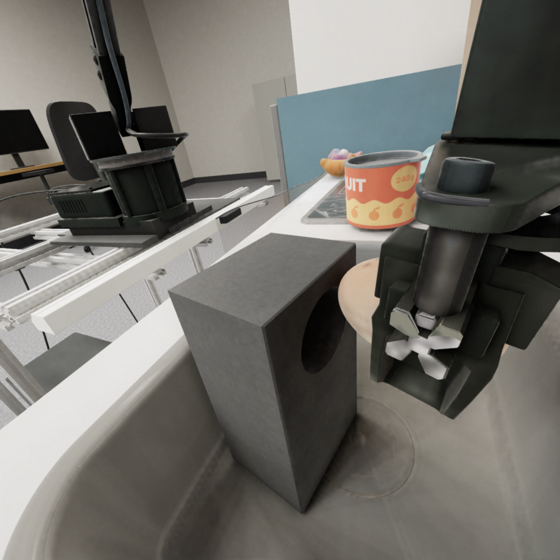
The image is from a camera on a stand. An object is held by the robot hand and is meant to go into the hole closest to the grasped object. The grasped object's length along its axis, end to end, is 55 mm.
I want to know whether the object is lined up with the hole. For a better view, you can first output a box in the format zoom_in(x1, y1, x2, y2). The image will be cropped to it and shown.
zoom_in(220, 140, 560, 480)
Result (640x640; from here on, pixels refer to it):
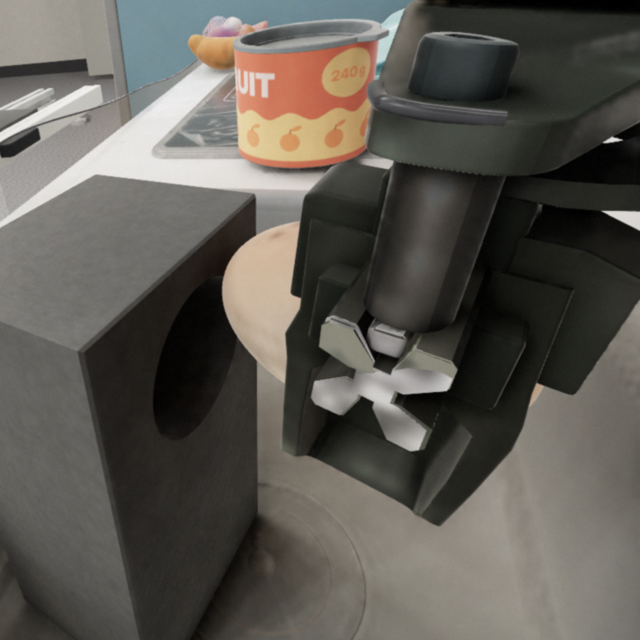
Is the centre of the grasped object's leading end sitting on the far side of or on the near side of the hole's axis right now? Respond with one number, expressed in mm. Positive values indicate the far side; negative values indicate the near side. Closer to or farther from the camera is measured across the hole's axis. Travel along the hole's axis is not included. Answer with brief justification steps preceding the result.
Leading end at (231, 268), hole at (201, 357)
Gap along the axis ≈ 1.1 mm
Pushed straight in, it lands at (226, 267)
Its miss has a component of 1.8 px to the far side
Scale that way ≈ 1.87 px/mm
Offset = 1.8 / 1.87 = 1.0 mm
So: 1.0
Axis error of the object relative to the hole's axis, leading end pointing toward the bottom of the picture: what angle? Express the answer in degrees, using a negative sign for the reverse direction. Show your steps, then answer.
Leading end at (231, 268)
50 mm back along its center line: (502, 371)
If it were straight, that would be at (516, 330)
The difference has a component of 43.0 px toward the bottom of the picture
At about 6.15 px/mm, that's 43.0 / 6.15 = 7.0 mm
Its tail end leans asin(7.0 / 50) = 8° that way, so its leading end points toward the top of the picture
So: -8
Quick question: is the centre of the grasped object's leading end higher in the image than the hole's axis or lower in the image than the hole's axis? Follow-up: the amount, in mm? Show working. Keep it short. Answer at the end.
Leading end at (231, 268), hole at (201, 357)
Gap along the axis ≈ 1.1 mm
Pushed straight in, it lands at (226, 267)
Its miss has a component of 93.2 px toward the top of the picture
Scale that way ≈ 4.61 px/mm
Offset = 93.2 / 4.61 = 20.2 mm
So: higher, 20.2 mm
